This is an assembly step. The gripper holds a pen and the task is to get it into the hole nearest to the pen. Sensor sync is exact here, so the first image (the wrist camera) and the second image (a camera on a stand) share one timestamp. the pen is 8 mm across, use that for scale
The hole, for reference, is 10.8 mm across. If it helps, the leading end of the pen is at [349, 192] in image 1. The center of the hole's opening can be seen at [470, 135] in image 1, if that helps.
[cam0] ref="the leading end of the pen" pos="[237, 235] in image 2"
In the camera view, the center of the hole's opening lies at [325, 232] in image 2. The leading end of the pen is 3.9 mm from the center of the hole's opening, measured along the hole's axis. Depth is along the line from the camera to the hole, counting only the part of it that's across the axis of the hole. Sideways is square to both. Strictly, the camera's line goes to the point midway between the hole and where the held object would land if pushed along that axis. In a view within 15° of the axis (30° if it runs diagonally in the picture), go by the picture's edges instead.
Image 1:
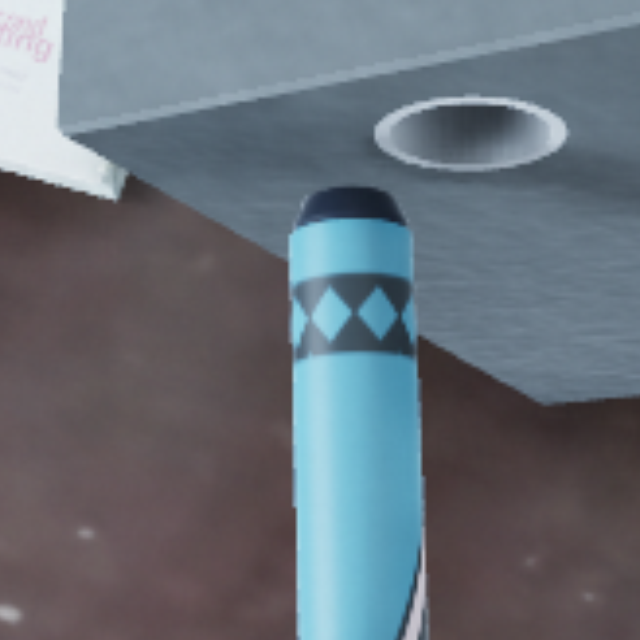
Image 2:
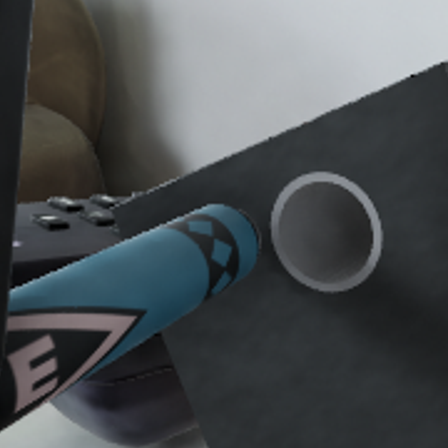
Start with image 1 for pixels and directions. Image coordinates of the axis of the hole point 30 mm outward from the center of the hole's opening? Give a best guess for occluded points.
[473, 592]
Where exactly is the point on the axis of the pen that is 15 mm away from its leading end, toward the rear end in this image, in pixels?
[356, 417]
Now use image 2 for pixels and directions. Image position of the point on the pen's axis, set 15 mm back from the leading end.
[145, 284]
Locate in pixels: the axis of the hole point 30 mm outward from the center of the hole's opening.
[127, 335]
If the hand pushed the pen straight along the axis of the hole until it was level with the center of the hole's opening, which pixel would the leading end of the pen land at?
[257, 227]
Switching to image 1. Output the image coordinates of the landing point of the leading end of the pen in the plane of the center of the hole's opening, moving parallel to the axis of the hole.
[350, 136]
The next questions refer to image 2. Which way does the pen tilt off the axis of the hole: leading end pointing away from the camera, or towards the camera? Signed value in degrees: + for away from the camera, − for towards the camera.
1
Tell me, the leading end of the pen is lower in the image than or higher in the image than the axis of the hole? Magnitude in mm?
3.6 mm higher
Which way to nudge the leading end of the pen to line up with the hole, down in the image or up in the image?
down
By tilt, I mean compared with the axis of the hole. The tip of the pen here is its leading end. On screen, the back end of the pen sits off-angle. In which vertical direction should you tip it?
Up
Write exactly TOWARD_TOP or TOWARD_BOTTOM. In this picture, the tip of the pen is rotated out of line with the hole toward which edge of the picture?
TOWARD_TOP
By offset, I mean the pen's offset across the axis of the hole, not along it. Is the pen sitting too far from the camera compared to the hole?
Yes
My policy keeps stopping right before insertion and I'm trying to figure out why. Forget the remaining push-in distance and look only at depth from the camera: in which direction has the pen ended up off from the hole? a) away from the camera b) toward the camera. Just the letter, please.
a
